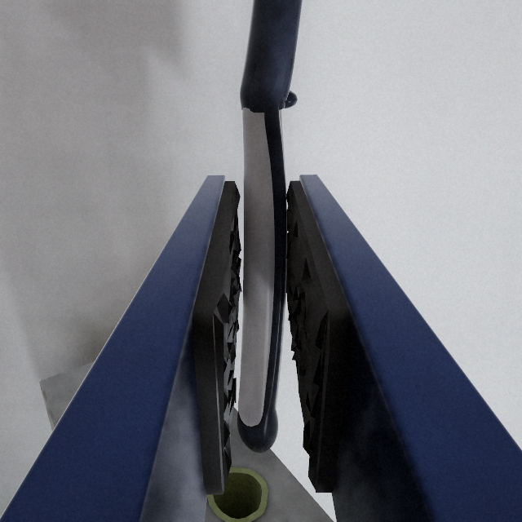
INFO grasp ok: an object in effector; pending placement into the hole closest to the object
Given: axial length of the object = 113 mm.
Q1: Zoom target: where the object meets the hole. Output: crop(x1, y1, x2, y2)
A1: crop(110, 282, 350, 522)
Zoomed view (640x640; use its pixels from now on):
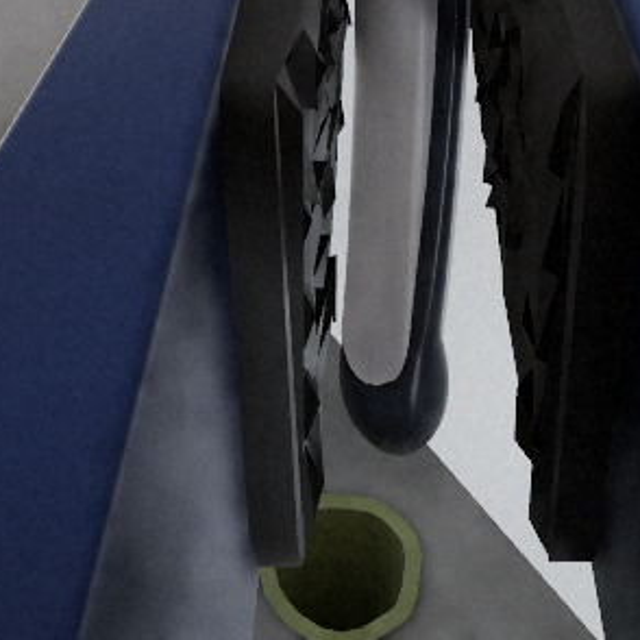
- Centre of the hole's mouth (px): (340, 564)
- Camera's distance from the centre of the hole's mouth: 12.1 cm
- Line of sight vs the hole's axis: 36°
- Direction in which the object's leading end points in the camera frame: [-0.02, 0.90, 0.44]
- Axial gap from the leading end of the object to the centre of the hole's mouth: 10 mm
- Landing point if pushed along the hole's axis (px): (391, 493)
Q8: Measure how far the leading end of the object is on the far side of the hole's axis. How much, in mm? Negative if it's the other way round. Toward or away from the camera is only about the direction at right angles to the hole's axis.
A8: 8
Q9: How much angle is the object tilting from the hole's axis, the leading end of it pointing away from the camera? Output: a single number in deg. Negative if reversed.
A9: 1
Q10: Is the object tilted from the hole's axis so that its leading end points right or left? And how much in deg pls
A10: 0°
